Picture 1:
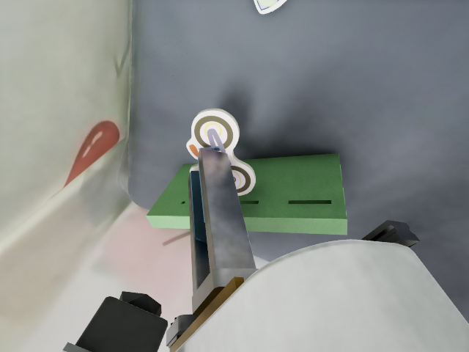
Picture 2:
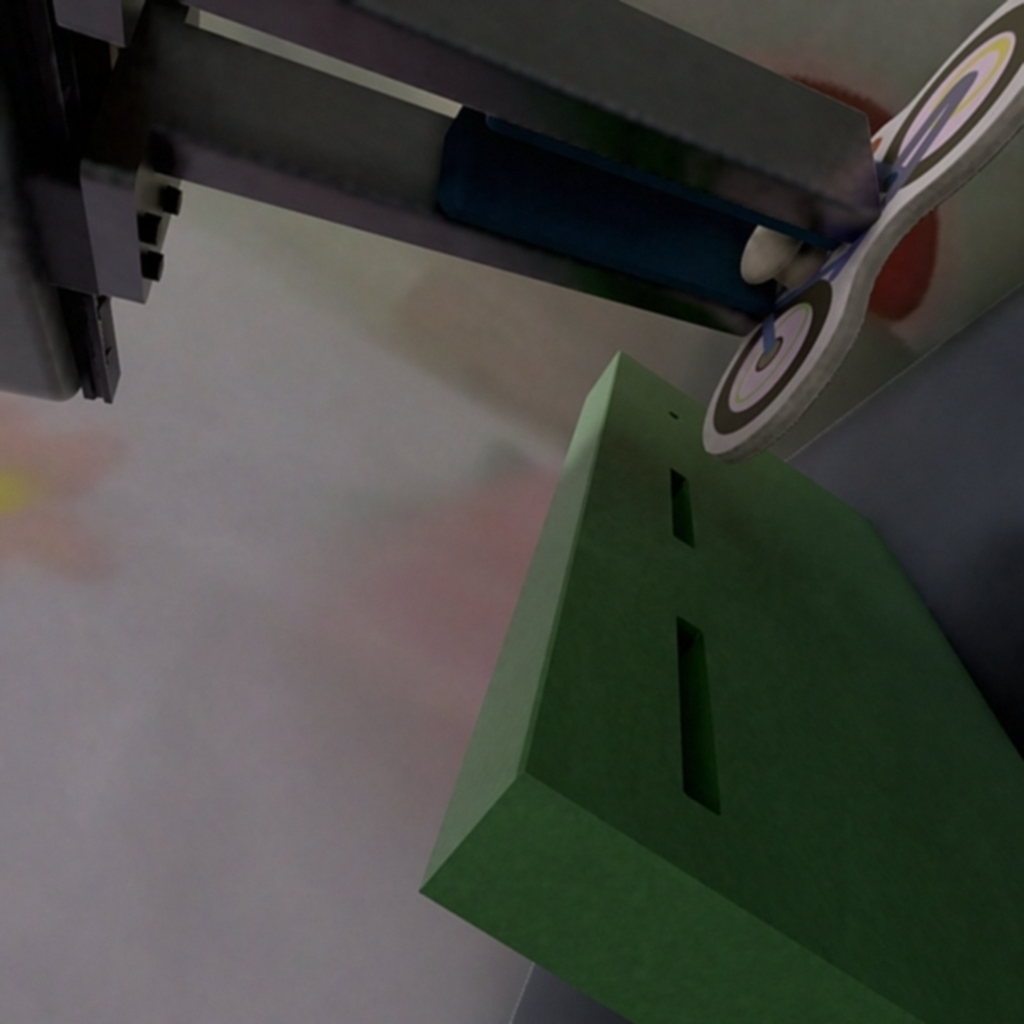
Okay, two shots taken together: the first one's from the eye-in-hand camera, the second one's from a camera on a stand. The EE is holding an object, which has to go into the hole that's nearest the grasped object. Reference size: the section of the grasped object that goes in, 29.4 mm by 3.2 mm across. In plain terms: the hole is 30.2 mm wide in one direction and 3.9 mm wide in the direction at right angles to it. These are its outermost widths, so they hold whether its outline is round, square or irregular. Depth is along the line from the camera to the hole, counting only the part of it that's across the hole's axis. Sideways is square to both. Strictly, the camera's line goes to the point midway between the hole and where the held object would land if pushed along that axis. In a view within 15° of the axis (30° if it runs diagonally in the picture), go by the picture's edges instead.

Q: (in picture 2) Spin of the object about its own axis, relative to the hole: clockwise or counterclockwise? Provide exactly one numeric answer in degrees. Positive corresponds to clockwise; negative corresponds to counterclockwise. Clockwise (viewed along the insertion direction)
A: -6
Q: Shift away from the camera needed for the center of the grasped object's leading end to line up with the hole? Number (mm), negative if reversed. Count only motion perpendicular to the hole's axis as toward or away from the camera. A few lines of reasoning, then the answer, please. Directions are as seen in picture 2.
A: Picture 2: leading end at (711, 452), hole at (681, 504)
Picture 1: leading end at (240, 194), hole at (240, 202)
Let g be the gap along the axis, d the offset away from picture 2's camera, and s the offset to the right in picture 2
s ≈ -1.4 mm
In picture 2 it looks 8.9 mm out along the axis: 0.96 g + 0.28 d = 8.9
In picture 1 it looks 1.6 mm across the axis (right is positive): -0.77 d + 0.63 s = 1.6
Solving: g = 10.2 mm, d = -3.2 mm
Answer: 3.2
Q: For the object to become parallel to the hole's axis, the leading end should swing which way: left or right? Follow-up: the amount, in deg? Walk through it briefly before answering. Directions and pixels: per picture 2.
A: Leading end at (711, 452)
50 mm back along its center line: (950, 143)
If it were straight, that would be at (957, 146)
The difference has a component of 7.6 px left
At about 7.96 px/mm, that's 7.6 / 7.96 = 1.0 mm
Its tail end leans asin(1.0 / 50) = 1° that way, so its leading end points right
Answer: left, 1°
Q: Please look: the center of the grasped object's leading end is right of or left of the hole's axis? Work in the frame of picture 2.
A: left
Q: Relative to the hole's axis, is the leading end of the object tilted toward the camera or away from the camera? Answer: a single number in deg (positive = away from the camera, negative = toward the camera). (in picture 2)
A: -1
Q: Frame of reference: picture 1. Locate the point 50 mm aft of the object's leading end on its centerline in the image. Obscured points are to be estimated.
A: (221, 137)
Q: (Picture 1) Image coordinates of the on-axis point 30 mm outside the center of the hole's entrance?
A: (231, 172)
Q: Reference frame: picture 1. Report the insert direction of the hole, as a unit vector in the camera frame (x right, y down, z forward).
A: [0.24, 0.80, 0.56]
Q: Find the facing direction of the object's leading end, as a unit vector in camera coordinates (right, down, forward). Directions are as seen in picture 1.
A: [0.26, 0.79, 0.56]
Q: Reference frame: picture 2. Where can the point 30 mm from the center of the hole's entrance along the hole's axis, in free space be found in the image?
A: (807, 349)
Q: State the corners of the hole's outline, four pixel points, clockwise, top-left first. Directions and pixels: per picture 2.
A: (670, 467), (688, 479), (695, 550), (673, 535)
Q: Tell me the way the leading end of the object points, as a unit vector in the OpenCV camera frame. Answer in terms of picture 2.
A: [-0.51, 0.76, 0.39]
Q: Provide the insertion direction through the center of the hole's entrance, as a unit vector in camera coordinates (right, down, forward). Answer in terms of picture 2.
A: [-0.52, 0.75, 0.40]
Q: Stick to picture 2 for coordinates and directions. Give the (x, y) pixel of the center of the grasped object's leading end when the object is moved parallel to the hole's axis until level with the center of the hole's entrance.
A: (670, 503)
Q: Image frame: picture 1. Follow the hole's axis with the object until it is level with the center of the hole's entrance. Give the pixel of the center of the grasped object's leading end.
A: (243, 204)
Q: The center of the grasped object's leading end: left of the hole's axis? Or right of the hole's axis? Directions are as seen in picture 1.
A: right
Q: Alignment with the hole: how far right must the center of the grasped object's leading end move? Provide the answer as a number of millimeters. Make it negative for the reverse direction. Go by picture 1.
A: -1.6
